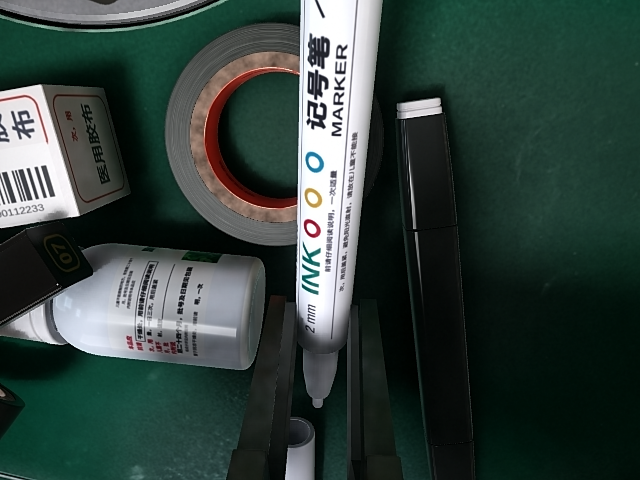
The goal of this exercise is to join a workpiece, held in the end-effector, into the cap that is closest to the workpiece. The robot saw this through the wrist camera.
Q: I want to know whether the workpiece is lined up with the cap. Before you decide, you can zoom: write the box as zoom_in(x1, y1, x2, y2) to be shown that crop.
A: zoom_in(190, 270, 400, 480)
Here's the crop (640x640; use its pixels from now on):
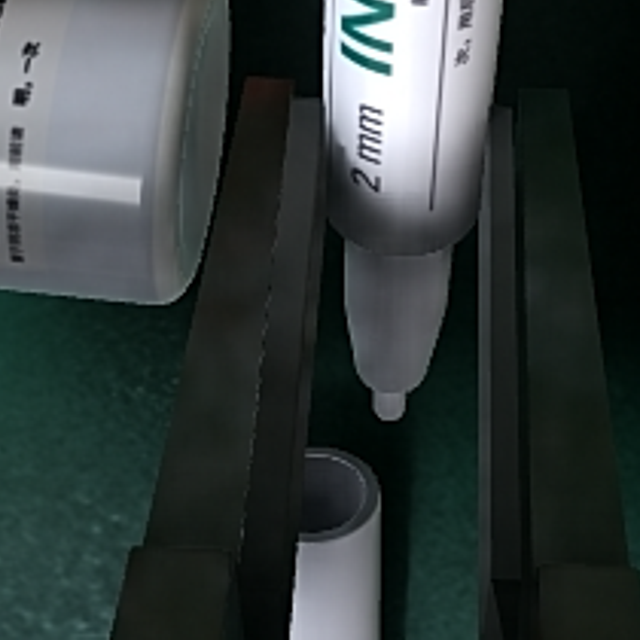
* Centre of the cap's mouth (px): [314, 493]
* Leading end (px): [388, 414]
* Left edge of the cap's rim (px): [264, 494]
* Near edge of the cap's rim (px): [314, 531]
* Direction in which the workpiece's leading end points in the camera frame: [-0.04, 0.81, 0.59]
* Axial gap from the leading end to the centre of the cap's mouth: 16.2 mm
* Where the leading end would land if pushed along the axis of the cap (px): [389, 530]
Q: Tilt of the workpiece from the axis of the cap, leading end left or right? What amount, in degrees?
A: 2° left
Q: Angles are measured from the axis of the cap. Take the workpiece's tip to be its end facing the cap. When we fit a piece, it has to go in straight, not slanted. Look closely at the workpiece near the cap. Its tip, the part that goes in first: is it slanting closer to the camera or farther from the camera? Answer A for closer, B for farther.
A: B
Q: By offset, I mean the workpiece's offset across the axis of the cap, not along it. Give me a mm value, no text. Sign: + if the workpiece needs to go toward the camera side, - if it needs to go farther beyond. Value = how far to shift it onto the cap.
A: -5.9
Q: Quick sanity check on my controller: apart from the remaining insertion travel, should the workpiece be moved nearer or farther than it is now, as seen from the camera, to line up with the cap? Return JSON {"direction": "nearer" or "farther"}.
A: {"direction": "farther"}
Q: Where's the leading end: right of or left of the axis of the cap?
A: Right
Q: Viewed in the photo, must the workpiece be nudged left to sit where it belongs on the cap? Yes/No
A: Yes
